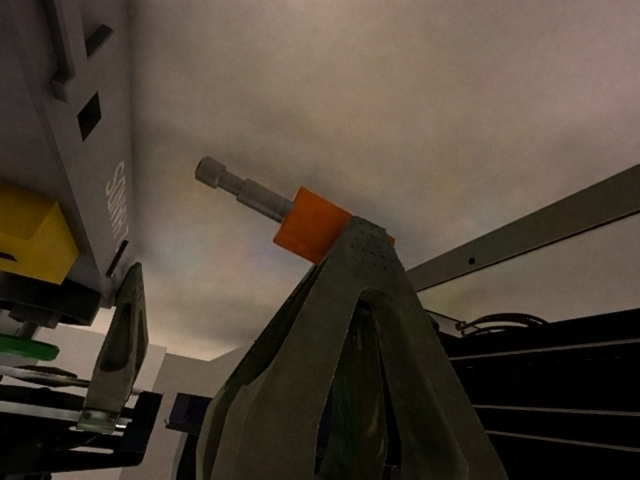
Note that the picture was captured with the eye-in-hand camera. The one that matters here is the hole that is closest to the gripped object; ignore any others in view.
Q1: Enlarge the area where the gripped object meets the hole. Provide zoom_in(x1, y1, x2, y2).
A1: zoom_in(10, 0, 300, 290)
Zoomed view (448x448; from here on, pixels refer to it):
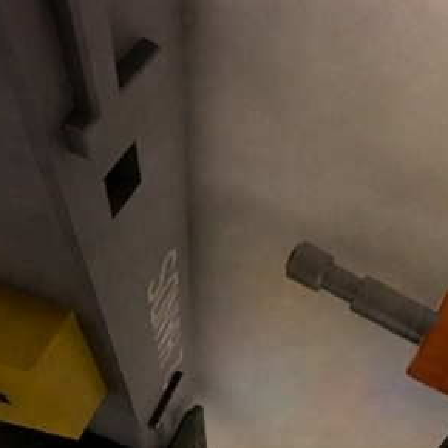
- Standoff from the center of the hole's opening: 26.4 mm
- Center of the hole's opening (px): (123, 180)
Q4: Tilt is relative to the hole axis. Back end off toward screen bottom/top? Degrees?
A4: Toward screen bottom, 6°
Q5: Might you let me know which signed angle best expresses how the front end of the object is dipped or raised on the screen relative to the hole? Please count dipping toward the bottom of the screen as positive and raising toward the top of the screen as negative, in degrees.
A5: -6°
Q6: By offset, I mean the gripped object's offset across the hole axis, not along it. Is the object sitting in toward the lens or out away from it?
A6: out
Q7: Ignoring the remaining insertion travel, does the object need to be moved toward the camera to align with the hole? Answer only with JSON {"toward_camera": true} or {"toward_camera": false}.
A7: {"toward_camera": true}
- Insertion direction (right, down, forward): [-0.87, -0.33, -0.35]
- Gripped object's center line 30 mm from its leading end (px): (433, 332)
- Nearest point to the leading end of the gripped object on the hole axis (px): (293, 251)
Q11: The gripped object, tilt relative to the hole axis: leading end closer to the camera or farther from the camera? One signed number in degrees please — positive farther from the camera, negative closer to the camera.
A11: 10
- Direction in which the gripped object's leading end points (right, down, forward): [-0.87, -0.46, -0.19]
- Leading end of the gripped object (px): (294, 257)
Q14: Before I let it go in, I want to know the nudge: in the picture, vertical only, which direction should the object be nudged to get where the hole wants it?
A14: Up
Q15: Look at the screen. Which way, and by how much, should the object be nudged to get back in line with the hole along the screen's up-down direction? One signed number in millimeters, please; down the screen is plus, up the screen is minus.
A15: -1.0 mm
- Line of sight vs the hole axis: 71 degrees
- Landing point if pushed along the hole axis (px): (137, 192)
